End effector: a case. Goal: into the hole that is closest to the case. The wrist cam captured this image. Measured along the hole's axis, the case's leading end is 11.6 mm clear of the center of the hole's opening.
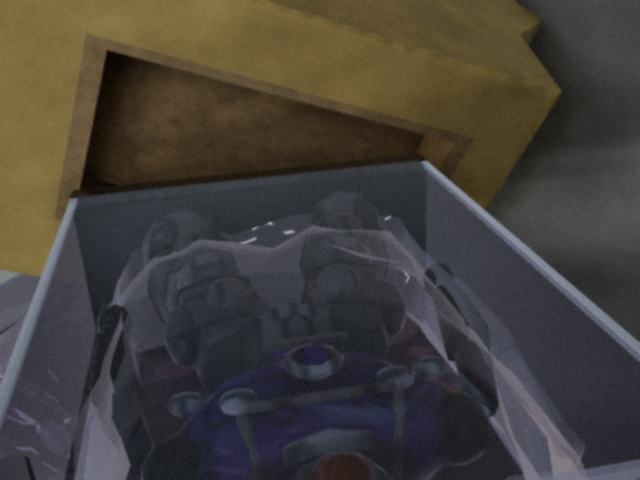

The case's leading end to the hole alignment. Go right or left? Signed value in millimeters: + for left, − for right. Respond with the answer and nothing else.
-3
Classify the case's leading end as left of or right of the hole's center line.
Left
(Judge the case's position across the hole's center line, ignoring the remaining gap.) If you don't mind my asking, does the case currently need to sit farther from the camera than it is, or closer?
closer
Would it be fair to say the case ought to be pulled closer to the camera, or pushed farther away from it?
pulled
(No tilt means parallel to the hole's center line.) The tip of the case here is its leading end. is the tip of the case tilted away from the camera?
yes
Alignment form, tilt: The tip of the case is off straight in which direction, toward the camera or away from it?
The tip is off straight by 18° away from the camera.
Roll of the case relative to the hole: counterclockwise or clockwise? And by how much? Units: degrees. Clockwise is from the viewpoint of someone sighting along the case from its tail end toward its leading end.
Counterclockwise, 20°
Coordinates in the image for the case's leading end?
(260, 257)
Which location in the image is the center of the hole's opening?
(263, 178)
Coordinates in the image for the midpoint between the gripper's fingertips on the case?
(340, 478)
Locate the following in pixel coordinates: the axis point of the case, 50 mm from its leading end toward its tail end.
(291, 361)
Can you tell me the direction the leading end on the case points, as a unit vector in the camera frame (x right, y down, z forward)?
[-0.19, -0.38, 0.91]
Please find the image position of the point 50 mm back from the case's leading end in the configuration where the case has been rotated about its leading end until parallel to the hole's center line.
(275, 423)
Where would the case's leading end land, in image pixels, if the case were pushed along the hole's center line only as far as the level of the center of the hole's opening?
(258, 228)
